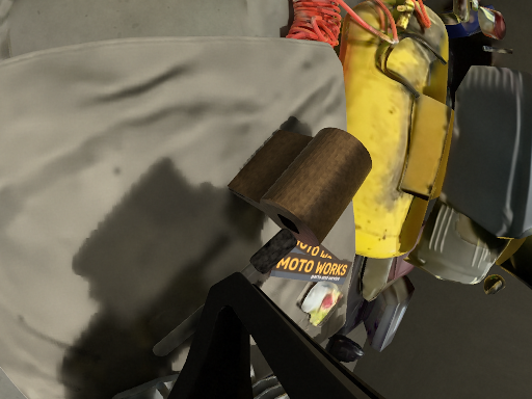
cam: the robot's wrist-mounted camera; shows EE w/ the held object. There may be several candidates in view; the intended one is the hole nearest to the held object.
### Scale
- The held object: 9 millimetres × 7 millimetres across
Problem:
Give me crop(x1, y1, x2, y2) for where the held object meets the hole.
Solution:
crop(230, 210, 340, 320)
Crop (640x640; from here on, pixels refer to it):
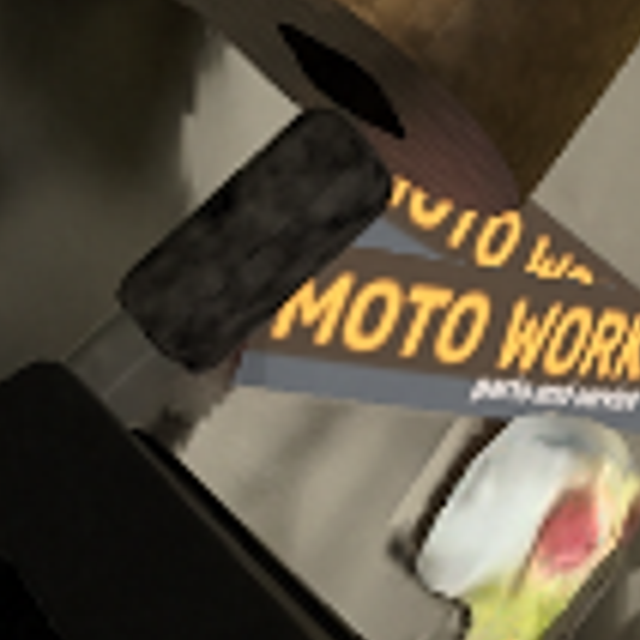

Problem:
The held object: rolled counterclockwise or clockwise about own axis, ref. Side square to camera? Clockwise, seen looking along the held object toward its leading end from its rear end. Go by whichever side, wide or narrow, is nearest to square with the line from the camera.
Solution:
counterclockwise

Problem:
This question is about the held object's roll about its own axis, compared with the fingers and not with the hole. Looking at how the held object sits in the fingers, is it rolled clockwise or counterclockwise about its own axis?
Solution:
clockwise

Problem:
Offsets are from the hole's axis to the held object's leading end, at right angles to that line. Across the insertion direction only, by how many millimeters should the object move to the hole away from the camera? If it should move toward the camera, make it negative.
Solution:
+9.6 mm

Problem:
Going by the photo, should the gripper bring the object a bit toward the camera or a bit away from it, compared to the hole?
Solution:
A bit away from the camera, 9.6 mm.

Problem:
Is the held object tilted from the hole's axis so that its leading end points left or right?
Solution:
right

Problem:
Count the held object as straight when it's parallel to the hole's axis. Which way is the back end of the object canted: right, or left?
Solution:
It's canted left.

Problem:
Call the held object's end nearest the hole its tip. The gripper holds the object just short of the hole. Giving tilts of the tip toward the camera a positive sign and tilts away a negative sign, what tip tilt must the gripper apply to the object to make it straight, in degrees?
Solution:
-8°

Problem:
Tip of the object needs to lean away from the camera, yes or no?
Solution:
Yes
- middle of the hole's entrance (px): [342, 82]
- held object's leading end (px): [364, 142]
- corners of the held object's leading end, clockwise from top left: [317, 87], [381, 149], [410, 194], [349, 135]
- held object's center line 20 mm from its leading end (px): [151, 341]
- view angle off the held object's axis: 85 deg
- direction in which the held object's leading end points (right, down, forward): [0.73, -0.67, 0.11]
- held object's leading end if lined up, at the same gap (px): [303, 132]
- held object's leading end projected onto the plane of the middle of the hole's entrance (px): [406, 88]
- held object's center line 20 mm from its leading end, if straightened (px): [181, 371]
